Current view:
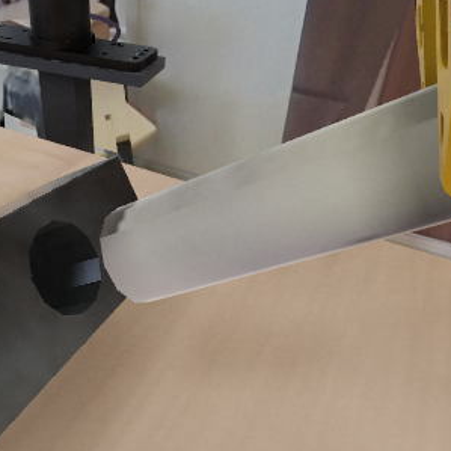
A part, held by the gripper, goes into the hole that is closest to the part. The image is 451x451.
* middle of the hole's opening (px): (68, 267)
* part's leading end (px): (133, 255)
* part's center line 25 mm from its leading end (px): (211, 229)
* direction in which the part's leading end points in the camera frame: [-0.85, 0.26, 0.46]
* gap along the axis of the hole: 23.4 mm
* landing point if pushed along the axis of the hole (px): (70, 272)
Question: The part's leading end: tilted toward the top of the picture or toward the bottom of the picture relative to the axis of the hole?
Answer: down
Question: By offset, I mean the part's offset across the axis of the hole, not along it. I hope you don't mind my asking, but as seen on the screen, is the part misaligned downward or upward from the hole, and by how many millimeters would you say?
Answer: Downward, 1.6 mm
